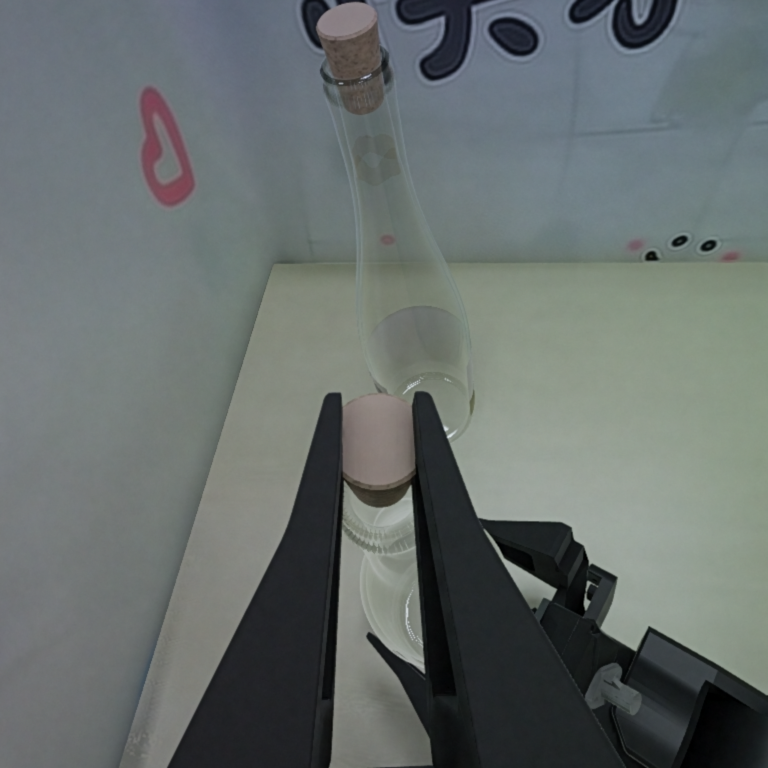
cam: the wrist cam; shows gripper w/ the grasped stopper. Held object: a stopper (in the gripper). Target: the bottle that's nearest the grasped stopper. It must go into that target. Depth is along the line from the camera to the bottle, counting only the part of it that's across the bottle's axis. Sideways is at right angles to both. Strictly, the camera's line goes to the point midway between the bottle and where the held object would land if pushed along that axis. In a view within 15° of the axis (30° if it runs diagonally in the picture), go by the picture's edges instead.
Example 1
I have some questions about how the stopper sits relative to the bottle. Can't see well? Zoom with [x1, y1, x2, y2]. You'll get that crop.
[250, 400, 440, 590]
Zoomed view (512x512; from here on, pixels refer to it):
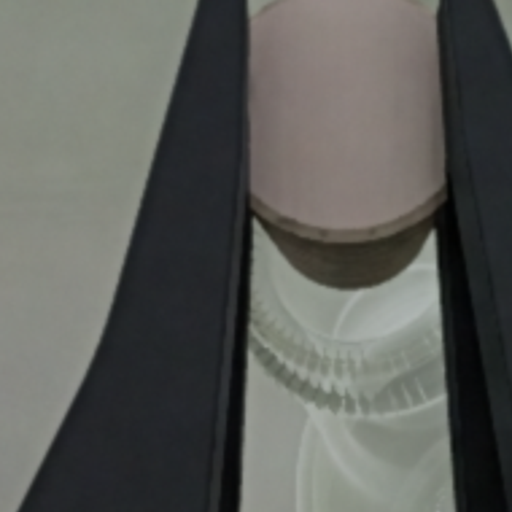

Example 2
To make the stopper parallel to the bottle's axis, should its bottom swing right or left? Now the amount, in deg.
right, 6°

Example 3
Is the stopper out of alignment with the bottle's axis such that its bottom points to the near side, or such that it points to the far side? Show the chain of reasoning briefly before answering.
Bottom at (350, 210)
30 mm back along its center line: (345, 116)
If it were straight, that would be at (289, 93)
The difference has a component of 44.9 px to the near side
At about 10.63 px/mm, that's 44.9 / 10.63 = 4.2 mm
Its tail end leans asin(4.2 / 30) = 8° that way, so its bottom points to the far side
Final answer: far side

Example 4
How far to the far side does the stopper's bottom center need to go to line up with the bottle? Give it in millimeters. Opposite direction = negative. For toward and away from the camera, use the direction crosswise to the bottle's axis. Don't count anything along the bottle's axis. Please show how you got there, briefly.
Bottom at (350, 210), bottle at (354, 235)
Gap along the axis ≈ 2.2 mm
Pushed straight in, it lands at (354, 217)
Its miss has a component of 15.6 px to the far side
Scale that way ≈ 9.12 px/mm
Offset = 15.6 / 9.12 = 1.7 mm
Final answer: -1.7

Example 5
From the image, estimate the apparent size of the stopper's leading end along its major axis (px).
165 px

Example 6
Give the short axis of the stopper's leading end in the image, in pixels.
160 px

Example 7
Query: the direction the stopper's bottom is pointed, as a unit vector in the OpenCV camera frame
[0.01, 0.42, 0.91]
